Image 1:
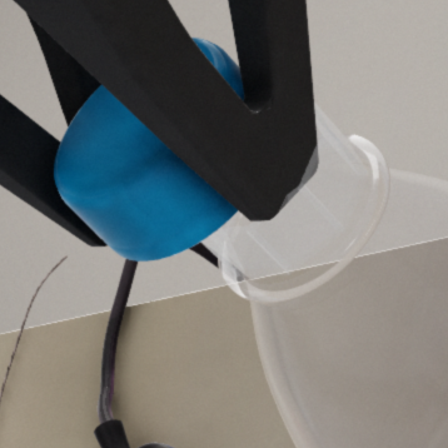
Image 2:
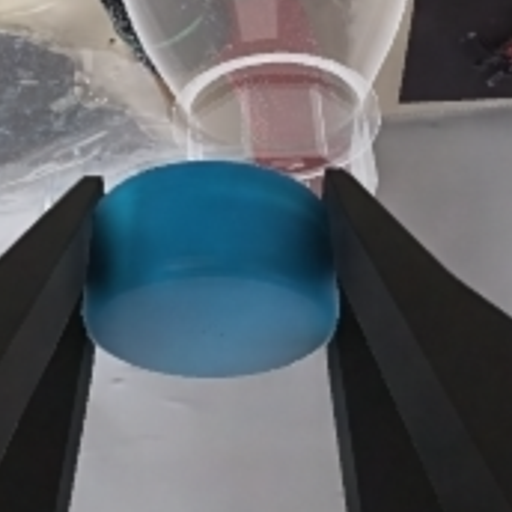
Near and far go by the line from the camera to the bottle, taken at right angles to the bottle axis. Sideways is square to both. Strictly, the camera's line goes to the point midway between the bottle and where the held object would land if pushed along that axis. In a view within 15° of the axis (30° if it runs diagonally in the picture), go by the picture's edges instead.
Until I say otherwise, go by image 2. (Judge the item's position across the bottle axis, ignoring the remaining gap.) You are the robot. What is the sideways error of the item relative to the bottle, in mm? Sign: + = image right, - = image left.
-10 mm
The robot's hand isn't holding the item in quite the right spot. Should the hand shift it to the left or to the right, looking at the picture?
It should shift it to the right.
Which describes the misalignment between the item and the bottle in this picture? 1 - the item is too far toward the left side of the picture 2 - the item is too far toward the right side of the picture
1
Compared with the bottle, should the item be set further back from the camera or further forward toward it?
Further forward
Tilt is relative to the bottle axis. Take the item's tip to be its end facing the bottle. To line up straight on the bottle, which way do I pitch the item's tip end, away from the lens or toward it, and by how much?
Toward the lens, 2°
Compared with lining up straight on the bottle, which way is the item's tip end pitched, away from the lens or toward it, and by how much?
Away from the lens, 2°
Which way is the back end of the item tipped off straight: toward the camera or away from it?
The back end is tipped toward the camera.
